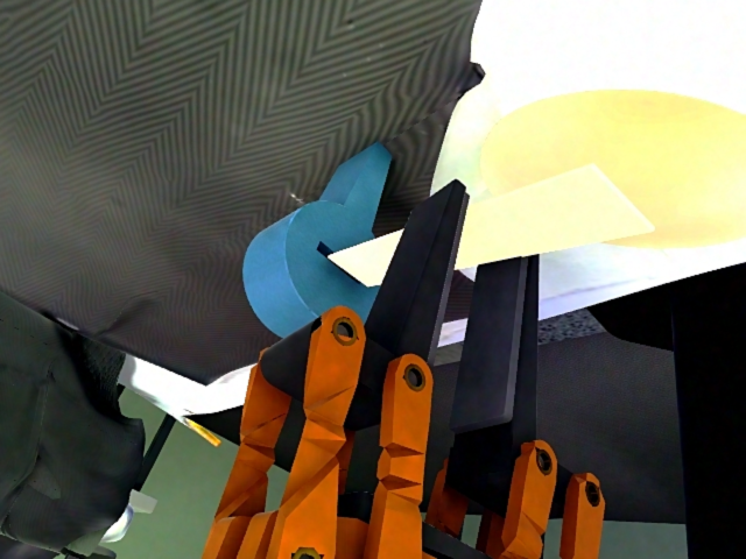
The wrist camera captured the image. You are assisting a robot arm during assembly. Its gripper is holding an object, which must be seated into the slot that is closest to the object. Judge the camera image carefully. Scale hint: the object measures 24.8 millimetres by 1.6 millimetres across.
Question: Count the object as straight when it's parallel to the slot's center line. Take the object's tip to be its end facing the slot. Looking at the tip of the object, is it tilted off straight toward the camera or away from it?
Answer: Away

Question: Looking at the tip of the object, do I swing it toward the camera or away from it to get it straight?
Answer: Toward

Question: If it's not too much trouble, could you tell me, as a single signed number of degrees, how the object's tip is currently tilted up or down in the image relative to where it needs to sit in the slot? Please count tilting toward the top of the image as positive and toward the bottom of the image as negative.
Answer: +3°

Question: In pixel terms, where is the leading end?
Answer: [348, 271]

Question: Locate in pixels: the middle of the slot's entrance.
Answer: [340, 263]

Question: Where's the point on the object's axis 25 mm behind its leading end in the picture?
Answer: [374, 264]

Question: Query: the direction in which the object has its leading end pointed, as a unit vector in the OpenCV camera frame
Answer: [-0.48, 0.10, 0.87]

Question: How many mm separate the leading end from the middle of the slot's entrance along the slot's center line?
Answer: 4 mm

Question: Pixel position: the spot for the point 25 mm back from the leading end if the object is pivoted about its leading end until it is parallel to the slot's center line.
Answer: [385, 255]

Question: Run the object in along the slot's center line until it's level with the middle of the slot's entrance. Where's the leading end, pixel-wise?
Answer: [343, 273]

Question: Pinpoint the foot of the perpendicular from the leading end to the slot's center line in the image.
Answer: [345, 261]
